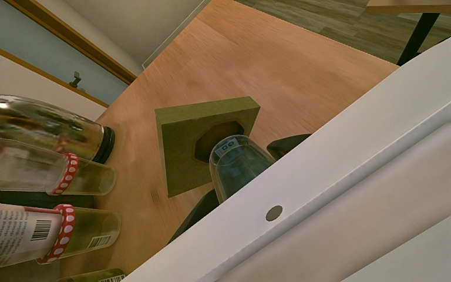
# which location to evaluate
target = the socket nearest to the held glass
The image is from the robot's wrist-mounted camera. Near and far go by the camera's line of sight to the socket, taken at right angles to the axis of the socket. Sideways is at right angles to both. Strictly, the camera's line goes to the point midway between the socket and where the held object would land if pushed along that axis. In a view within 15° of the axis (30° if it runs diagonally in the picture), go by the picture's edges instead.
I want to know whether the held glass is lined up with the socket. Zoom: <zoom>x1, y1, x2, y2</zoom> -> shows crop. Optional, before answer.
<zoom>170, 90, 290, 210</zoom>
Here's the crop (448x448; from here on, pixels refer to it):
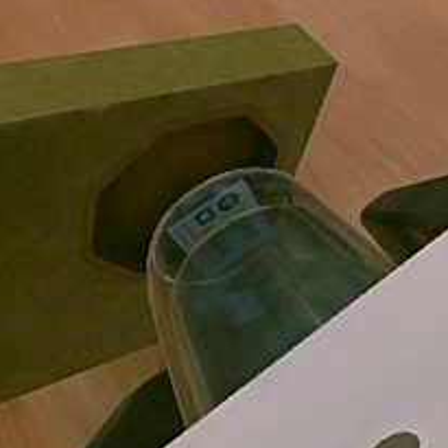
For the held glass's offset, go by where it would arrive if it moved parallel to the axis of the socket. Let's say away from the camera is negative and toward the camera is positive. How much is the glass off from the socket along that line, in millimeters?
-15.9 mm
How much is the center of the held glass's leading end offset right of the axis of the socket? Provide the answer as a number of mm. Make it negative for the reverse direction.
3.1
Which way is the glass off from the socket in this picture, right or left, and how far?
Right, 3.1 mm
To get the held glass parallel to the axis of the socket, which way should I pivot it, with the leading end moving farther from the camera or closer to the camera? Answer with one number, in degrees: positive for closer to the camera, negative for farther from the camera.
5
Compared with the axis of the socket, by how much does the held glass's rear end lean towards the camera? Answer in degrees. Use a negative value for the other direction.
5
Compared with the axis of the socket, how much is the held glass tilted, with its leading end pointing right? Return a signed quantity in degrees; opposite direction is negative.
1
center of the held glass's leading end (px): (221, 228)
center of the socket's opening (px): (188, 200)
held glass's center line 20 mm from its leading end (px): (253, 278)
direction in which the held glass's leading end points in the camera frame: [-0.44, -0.64, 0.62]
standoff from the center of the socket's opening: 4.3 mm
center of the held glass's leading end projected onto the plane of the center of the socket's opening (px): (213, 218)
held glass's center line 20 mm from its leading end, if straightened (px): (256, 279)
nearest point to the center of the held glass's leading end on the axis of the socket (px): (195, 210)
